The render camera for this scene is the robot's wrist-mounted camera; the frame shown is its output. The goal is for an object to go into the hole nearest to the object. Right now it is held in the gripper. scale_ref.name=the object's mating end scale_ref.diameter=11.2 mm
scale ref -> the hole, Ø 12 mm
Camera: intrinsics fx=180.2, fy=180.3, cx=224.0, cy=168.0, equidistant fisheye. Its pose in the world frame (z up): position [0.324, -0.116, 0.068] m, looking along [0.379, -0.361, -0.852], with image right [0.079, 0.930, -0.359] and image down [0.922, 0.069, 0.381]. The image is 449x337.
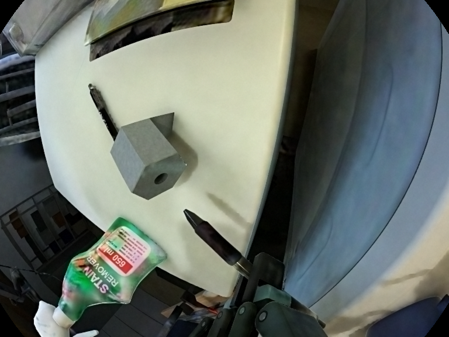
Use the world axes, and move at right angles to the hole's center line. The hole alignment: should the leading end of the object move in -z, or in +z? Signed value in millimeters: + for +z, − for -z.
0.0
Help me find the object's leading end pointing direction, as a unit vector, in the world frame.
[-0.58, -0.79, -0.19]
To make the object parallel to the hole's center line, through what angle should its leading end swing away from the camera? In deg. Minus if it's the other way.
4
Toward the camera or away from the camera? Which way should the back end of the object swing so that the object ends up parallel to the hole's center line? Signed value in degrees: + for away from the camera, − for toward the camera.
-4
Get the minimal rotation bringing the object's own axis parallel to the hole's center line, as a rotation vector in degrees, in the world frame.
[5, -4, 0]
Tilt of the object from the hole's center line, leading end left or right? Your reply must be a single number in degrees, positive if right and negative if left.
-5
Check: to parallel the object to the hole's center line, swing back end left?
Yes
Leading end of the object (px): (184, 210)
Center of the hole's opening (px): (161, 178)
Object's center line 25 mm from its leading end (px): (210, 236)
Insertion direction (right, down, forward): [-0.66, -0.68, 0.32]
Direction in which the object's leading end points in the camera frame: [-0.72, -0.66, 0.23]
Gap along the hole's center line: 30.2 mm
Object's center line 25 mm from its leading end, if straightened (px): (208, 238)
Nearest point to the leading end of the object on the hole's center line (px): (184, 210)
